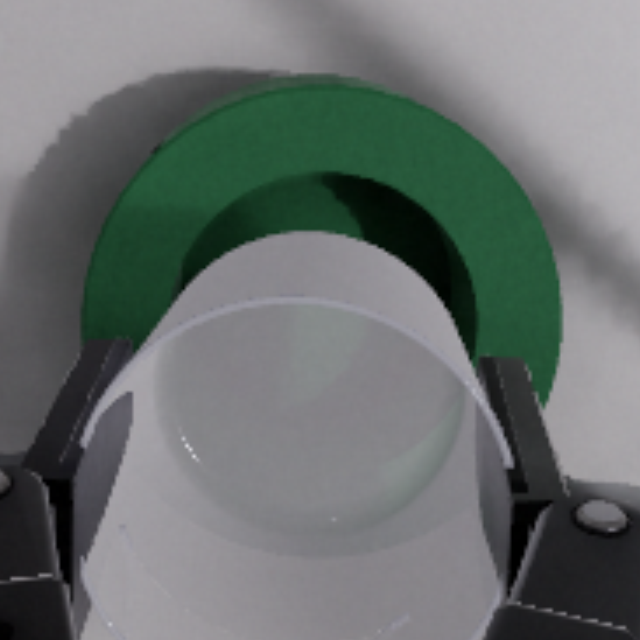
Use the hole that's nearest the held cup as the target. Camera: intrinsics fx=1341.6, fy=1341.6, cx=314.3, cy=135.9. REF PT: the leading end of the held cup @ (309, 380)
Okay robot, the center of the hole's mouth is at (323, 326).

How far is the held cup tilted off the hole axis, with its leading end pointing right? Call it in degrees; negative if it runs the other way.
+4.1
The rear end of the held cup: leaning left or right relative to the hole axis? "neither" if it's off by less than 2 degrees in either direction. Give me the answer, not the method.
Left
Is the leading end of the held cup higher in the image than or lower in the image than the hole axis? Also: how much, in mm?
5 mm lower
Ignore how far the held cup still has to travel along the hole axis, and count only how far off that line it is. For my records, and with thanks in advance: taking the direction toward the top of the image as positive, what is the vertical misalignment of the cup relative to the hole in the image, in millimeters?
-5 mm
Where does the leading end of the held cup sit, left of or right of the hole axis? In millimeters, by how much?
3 mm left
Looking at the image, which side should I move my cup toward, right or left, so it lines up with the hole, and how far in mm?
Right, 3 mm
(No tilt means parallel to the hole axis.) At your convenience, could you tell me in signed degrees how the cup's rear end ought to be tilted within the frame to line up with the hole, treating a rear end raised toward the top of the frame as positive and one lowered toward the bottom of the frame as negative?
+1.7°
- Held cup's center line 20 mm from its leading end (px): (303, 428)
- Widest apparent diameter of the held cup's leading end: 303 px
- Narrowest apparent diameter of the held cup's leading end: 292 px
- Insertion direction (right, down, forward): [-0.04, -0.09, 1.00]
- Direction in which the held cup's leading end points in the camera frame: [0.03, -0.12, 0.99]
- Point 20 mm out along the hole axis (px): (330, 360)
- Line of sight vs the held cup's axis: 17.4 degrees
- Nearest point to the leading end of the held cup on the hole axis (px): (327, 347)
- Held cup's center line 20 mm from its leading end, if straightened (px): (315, 423)
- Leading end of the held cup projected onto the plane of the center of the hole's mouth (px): (306, 356)
